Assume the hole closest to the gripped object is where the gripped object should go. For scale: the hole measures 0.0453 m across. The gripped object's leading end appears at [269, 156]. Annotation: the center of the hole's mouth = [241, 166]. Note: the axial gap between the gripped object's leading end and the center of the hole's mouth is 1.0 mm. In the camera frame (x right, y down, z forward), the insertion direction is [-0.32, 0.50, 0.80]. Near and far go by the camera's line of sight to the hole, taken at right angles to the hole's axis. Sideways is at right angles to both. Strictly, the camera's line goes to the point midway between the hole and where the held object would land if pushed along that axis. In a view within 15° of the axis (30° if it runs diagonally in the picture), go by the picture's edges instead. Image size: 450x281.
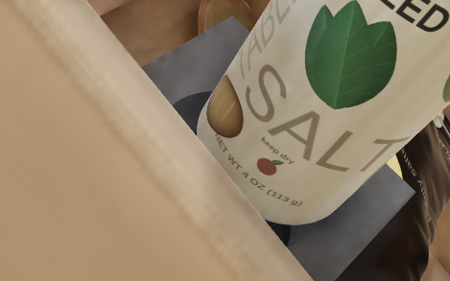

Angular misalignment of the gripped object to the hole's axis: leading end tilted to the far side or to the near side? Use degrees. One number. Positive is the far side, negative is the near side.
-1
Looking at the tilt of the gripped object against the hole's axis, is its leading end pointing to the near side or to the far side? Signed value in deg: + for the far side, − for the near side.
-1
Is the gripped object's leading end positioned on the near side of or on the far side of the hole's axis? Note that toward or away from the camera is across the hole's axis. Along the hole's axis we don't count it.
Far side
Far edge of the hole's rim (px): [282, 116]
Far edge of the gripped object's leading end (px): [302, 114]
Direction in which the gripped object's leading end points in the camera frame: [-0.33, 0.52, 0.79]
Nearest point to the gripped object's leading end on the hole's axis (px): [243, 163]
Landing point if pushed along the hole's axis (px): [267, 158]
